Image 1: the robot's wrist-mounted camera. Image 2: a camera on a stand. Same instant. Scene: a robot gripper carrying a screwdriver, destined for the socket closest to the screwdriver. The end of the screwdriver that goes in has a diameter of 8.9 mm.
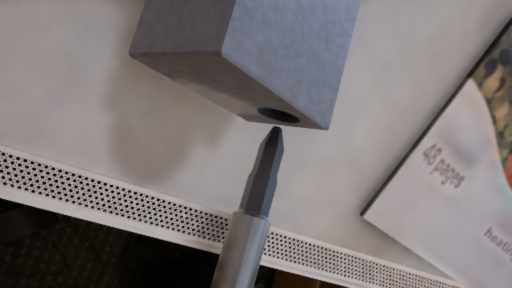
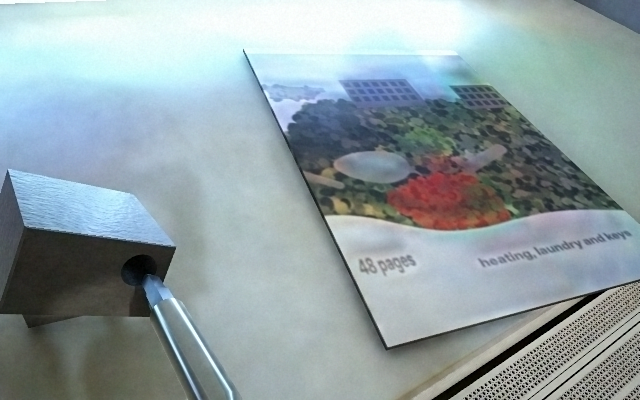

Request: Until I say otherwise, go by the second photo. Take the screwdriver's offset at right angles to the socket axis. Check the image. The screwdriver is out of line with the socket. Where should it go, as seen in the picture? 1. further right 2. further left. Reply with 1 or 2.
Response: 2

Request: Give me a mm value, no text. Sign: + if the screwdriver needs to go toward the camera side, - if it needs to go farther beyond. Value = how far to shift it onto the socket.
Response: 1.7

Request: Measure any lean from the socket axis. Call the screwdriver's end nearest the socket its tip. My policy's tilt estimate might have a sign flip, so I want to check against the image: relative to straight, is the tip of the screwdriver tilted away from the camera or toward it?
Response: The tip is tilted away from the camera.

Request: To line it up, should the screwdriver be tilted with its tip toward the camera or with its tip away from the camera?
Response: Tilt it 5.0° with its tip toward the camera.

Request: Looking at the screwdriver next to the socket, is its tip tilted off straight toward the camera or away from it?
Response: Its tip is tilted off away from the camera.

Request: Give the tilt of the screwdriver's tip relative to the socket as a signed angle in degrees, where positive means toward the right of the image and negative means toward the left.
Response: +1.9°

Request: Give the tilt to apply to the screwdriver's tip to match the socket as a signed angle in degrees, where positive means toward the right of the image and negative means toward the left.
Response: -1.9°

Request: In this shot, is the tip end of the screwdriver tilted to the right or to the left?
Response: It's tilted to the right.
